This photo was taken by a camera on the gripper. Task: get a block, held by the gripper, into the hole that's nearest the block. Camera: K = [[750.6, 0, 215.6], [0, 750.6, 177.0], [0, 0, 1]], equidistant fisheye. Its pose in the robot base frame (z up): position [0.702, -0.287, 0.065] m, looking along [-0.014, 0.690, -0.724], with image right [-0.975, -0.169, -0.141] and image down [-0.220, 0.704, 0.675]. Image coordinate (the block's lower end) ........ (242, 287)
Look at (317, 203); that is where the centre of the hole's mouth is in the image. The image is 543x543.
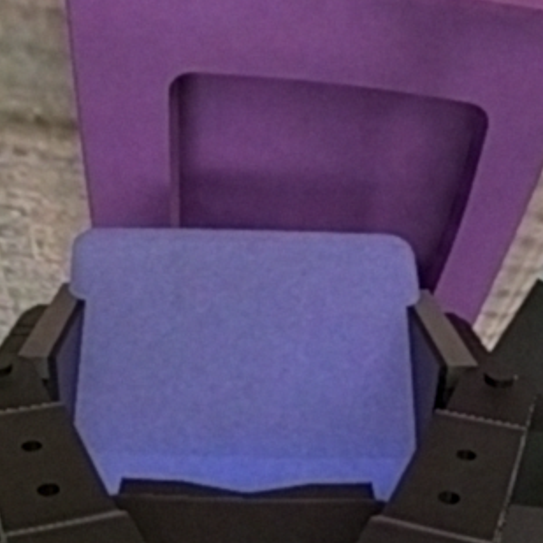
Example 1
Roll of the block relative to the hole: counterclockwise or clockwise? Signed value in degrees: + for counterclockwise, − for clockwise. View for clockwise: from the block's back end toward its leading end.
0
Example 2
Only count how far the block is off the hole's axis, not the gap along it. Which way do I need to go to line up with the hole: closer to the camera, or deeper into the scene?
Closer to the camera.
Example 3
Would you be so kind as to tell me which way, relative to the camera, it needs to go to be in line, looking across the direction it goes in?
Toward the camera
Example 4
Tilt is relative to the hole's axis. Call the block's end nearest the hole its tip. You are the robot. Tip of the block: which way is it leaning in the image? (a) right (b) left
b
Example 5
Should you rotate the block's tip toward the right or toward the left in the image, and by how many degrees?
Toward the right, 6°
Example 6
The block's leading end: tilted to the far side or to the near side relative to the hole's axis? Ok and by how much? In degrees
near side, 18 degrees
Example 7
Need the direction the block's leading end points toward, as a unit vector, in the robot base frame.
[0.15, -0.29, -0.95]
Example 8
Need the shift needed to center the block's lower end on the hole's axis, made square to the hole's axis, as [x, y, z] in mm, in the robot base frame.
[-13.6, -14.8, 0.0]
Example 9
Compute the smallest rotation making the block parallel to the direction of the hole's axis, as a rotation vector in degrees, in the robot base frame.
[17, 9, 0]
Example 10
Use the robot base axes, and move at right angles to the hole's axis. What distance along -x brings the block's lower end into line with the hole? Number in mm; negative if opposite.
+14
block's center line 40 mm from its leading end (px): (238, 454)
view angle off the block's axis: 69 degrees
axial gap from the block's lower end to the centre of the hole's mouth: 18 mm
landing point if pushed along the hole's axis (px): (251, 231)
